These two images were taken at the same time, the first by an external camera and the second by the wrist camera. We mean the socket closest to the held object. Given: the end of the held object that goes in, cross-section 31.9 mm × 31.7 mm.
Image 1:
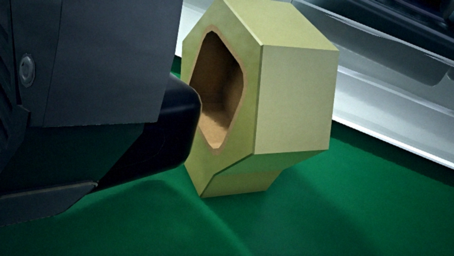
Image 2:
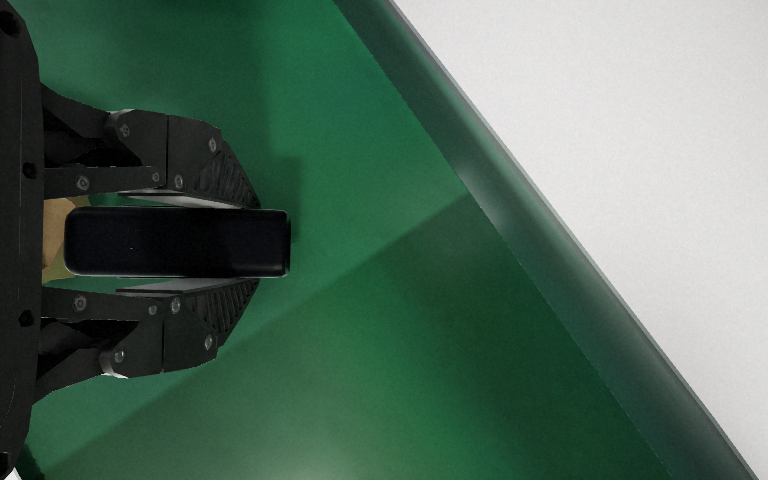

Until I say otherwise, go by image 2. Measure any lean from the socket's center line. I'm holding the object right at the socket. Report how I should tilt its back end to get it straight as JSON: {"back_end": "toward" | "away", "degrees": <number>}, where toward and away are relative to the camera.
{"back_end": "away", "degrees": 5}
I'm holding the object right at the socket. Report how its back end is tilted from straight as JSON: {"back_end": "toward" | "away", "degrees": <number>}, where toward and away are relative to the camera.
{"back_end": "toward", "degrees": 5}
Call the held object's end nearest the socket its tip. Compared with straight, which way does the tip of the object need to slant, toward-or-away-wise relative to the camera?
Toward the camera
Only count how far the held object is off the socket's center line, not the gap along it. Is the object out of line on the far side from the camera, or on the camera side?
On the far side from the camera, 9.5 mm.
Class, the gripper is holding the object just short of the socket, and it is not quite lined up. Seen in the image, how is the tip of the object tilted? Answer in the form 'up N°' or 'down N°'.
down 17°
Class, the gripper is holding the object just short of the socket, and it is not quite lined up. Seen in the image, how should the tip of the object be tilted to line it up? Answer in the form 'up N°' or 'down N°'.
up 17°
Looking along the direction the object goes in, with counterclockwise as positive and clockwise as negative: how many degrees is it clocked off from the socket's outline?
9°
